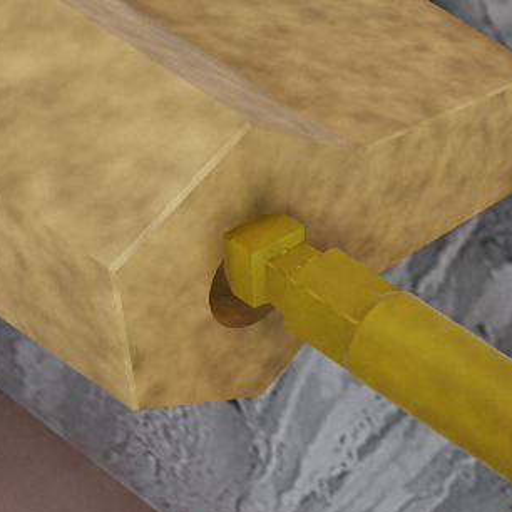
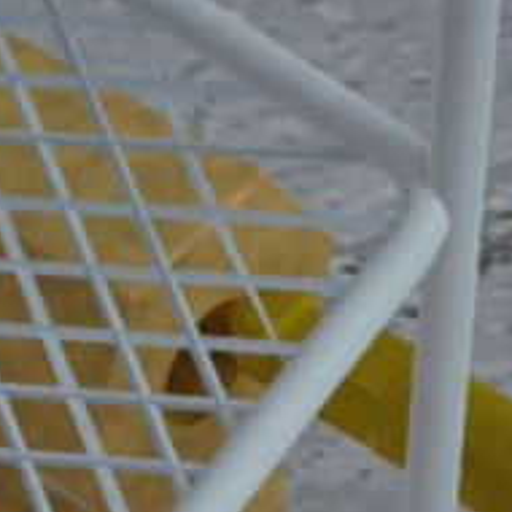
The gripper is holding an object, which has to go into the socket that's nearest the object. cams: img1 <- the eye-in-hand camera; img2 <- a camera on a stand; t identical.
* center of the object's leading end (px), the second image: (247, 313)

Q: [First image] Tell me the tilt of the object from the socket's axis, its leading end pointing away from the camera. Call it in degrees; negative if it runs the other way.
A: -1

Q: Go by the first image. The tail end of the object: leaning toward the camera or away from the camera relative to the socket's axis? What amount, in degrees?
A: away, 1°
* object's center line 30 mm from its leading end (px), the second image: (478, 446)
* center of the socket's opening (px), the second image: (208, 363)
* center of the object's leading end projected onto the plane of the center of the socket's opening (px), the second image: (246, 312)
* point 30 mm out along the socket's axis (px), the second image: (441, 494)

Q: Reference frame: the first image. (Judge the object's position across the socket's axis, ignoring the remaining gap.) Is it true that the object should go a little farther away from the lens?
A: Yes
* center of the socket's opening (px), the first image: (257, 277)
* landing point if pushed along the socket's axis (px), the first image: (242, 242)
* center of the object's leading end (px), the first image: (242, 243)
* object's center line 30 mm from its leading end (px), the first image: (442, 375)

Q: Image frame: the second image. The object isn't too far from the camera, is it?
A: Yes, it is.

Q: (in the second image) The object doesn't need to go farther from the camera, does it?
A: No, it doesn't.
